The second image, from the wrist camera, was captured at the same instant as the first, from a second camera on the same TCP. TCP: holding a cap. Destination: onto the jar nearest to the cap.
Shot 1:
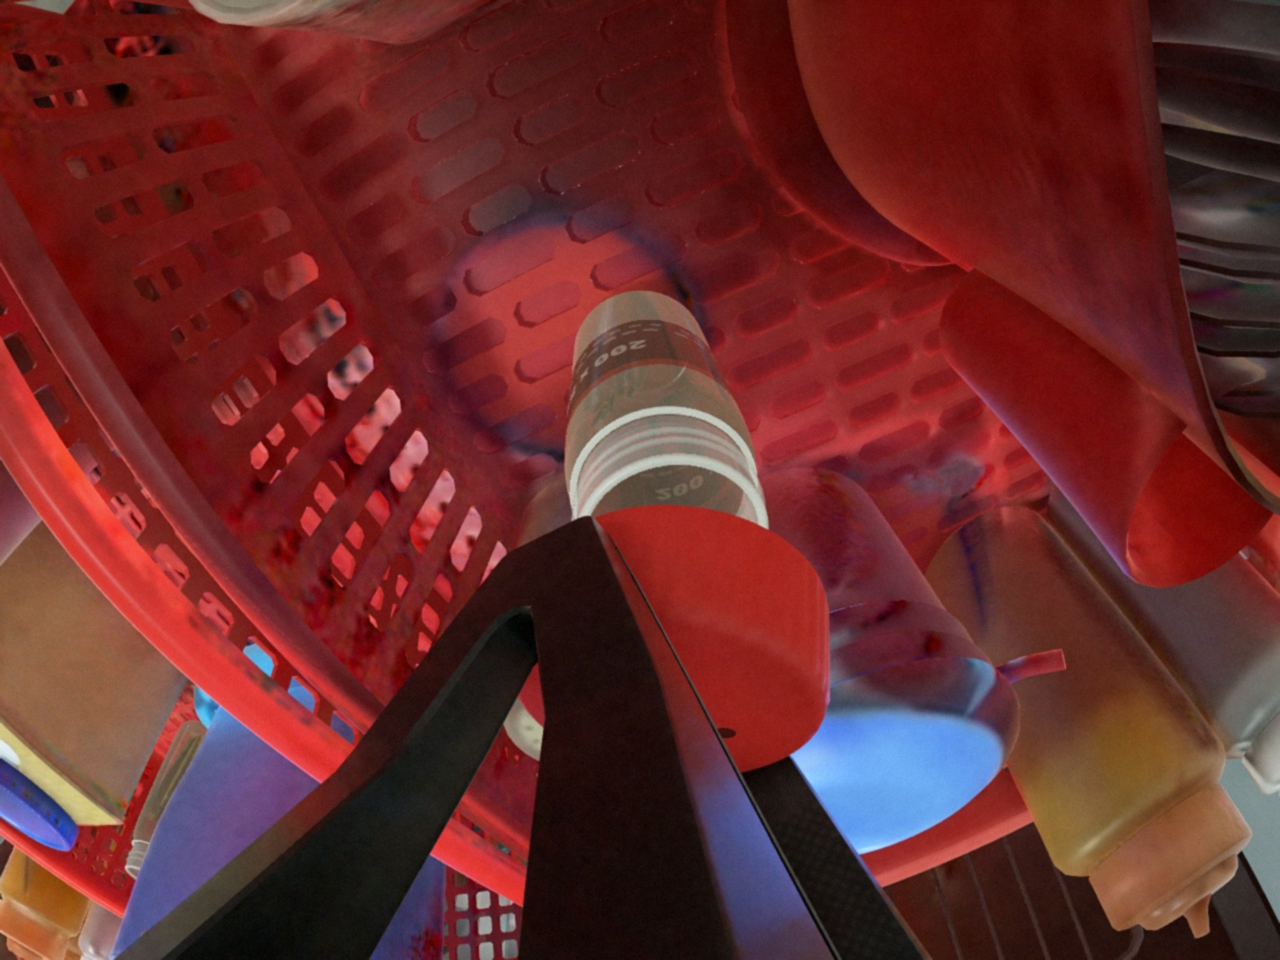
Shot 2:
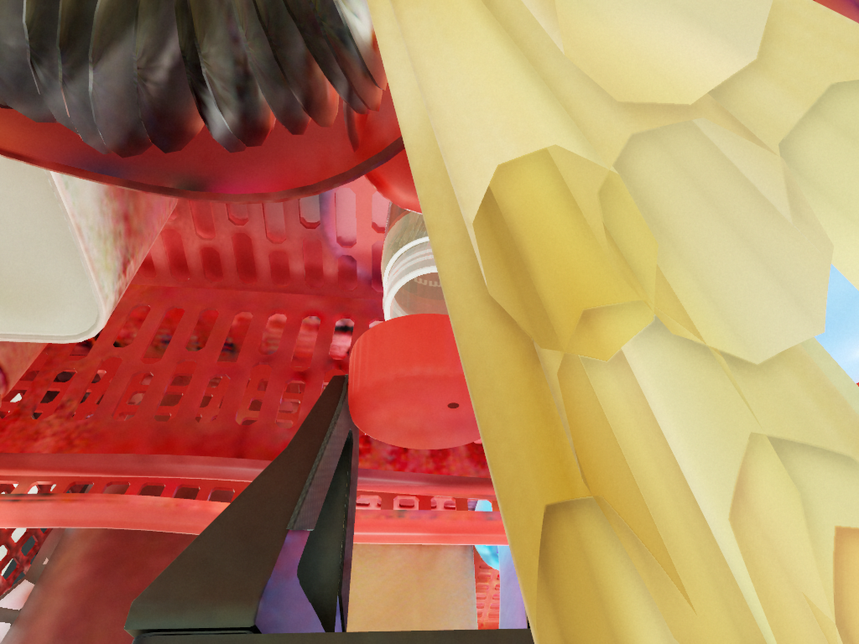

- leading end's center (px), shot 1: (679, 615)
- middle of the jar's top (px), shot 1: (673, 542)
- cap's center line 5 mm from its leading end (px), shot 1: (676, 642)
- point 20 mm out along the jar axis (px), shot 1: (687, 621)
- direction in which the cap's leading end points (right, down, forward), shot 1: [0.15, -0.62, 0.77]
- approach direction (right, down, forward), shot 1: [-0.06, -0.52, 0.85]
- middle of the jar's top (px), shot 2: (440, 315)
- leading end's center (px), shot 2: (428, 361)
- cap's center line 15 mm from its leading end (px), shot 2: (428, 409)
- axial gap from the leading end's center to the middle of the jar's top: 21.7 mm
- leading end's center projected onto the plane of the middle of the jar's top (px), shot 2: (429, 314)
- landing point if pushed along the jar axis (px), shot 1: (665, 527)

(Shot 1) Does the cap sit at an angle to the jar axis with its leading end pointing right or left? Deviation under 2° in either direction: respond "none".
right

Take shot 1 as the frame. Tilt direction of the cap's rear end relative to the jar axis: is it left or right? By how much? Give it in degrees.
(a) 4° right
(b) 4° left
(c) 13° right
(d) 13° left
d

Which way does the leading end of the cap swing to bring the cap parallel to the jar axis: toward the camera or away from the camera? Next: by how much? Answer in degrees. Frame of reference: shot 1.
away, 5°

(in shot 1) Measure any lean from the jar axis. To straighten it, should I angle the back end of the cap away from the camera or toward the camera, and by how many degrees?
Toward the camera, 5 degrees

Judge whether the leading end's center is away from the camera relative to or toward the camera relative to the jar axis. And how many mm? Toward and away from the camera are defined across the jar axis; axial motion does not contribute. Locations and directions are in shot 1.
toward, 3.3 mm

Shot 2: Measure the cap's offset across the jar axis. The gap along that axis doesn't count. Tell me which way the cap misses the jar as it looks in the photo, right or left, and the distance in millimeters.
Left, 3.5 millimeters

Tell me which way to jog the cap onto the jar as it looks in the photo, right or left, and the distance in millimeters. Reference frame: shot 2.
Right, 3.5 millimeters
